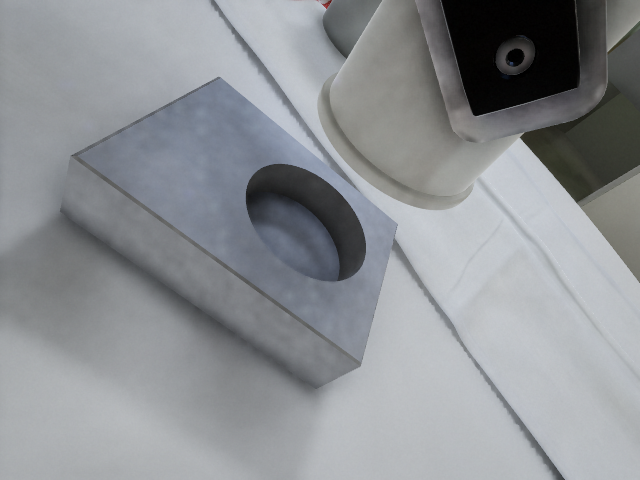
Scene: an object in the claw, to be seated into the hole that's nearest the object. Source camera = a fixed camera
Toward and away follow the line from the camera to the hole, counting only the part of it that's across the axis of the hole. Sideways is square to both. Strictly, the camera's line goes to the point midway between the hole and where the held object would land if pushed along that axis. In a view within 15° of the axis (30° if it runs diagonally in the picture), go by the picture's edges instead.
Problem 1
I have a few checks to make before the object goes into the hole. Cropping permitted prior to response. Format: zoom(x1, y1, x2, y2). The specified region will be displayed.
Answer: zoom(220, 10, 570, 360)
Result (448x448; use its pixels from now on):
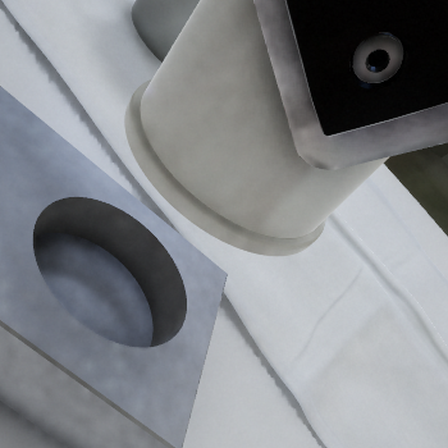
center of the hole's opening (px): (116, 267)
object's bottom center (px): (226, 165)
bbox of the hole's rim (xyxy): [32, 196, 186, 347]
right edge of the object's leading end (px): (313, 238)
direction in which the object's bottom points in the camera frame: [-0.43, 0.53, 0.73]
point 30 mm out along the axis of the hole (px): (187, 192)
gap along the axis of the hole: 43 mm
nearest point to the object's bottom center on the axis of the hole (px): (226, 150)
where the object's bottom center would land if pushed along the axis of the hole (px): (111, 282)
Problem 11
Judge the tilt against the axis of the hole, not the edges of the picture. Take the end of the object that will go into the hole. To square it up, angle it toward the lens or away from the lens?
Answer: Toward the lens
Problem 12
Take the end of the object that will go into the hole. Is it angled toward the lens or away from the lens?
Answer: Away from the lens
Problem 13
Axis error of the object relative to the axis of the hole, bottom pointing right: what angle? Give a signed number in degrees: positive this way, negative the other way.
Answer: +5
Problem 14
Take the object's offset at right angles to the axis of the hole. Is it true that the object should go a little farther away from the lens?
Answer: Yes
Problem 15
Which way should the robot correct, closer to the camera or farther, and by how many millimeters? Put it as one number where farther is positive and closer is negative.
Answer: +6 mm
